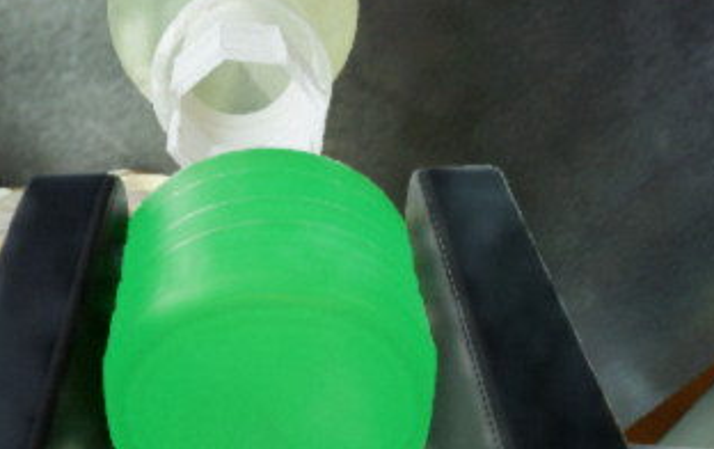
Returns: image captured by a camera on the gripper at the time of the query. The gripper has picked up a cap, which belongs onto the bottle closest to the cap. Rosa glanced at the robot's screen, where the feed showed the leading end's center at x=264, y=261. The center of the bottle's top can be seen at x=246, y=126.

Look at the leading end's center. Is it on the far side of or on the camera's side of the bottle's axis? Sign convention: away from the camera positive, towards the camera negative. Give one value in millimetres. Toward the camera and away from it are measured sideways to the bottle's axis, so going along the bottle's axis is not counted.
+1.7
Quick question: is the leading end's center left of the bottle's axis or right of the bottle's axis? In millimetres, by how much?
right, 0.3 mm
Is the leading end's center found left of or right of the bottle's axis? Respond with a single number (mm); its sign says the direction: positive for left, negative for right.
-0.3
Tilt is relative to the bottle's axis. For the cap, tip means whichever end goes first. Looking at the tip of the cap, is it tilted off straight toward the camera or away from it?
Toward
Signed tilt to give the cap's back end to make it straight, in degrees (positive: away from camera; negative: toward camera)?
-9.3°
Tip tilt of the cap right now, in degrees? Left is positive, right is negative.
-2.6°
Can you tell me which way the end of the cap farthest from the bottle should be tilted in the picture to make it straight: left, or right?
Right
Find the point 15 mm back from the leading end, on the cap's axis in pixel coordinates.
x=270, y=387
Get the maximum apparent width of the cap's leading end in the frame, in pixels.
284 px
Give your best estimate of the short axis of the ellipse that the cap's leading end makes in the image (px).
225 px
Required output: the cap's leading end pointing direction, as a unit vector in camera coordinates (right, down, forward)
[-0.01, -0.57, 0.82]
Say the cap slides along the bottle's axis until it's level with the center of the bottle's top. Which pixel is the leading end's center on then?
x=250, y=139
